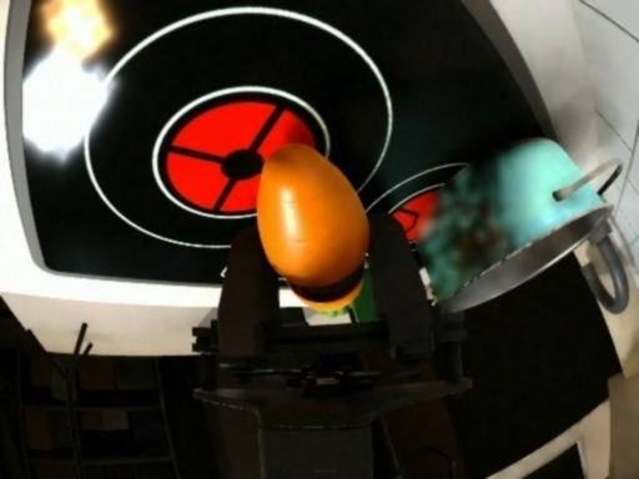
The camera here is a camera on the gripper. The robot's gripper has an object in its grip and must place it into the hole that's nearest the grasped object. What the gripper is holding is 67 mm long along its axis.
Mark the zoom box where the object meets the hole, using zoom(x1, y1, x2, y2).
zoom(220, 50, 510, 340)
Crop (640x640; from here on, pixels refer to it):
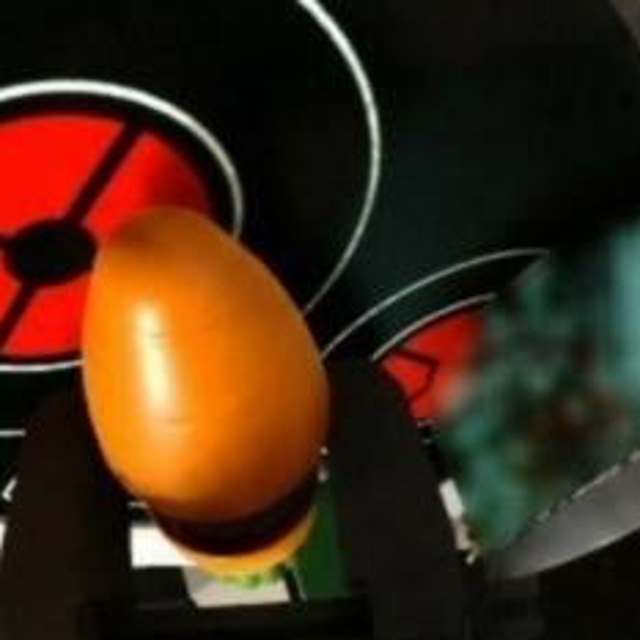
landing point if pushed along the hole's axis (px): [239, 478]
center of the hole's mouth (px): [228, 472]
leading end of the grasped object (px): [232, 459]
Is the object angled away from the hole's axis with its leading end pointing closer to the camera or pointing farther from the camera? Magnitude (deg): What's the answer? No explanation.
3° farther
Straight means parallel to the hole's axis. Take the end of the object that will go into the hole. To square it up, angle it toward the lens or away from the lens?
Toward the lens
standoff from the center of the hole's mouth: 10 mm
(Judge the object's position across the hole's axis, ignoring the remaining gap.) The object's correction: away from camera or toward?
Away from the camera.
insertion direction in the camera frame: [0.16, 0.46, 0.87]
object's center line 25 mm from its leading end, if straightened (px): [210, 396]
